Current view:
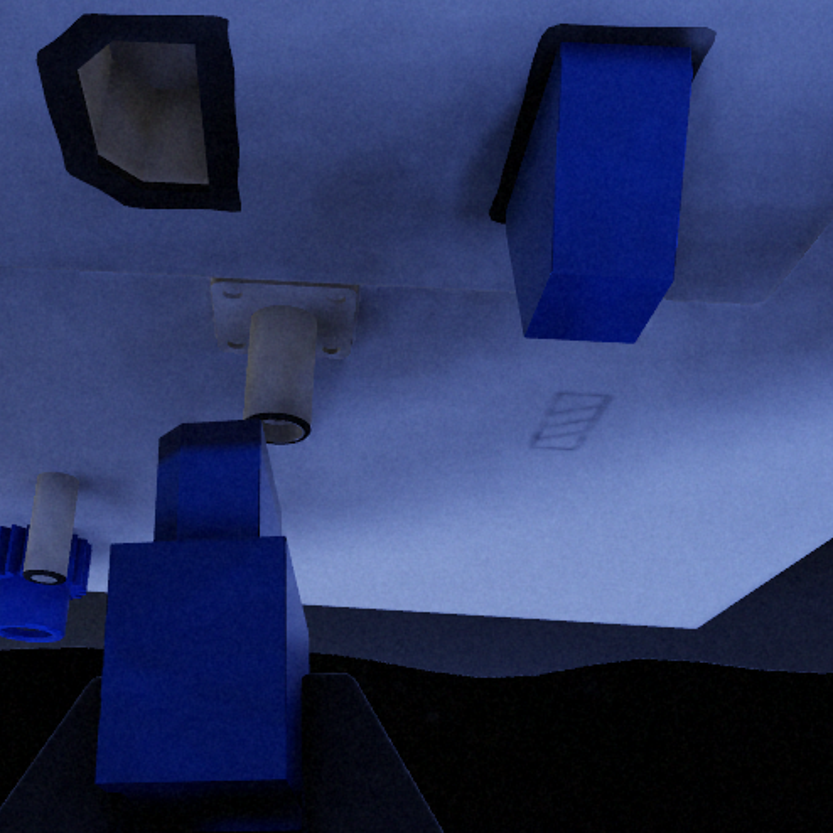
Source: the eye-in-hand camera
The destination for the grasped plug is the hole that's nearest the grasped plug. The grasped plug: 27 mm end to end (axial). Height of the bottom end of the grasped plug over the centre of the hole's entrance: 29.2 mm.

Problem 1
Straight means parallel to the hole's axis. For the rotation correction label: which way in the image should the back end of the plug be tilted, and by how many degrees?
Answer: Left, 3°
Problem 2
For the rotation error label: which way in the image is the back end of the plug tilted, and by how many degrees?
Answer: Right, 3°
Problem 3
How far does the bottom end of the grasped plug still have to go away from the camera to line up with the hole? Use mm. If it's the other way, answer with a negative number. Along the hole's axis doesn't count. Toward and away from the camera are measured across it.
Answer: -4.7
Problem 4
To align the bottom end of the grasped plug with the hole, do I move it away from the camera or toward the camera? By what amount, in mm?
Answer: 4.7 mm toward
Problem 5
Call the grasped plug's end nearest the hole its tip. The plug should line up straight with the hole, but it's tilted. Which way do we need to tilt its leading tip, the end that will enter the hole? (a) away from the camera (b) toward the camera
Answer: b
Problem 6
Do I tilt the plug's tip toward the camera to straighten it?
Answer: Yes.
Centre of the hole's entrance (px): (147, 121)
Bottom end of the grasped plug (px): (223, 472)
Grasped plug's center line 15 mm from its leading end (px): (219, 651)
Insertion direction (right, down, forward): [0.07, -0.94, 0.34]
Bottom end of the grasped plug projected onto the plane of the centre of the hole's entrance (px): (249, 171)
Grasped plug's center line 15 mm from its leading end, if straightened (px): (207, 655)
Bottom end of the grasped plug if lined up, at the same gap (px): (107, 436)
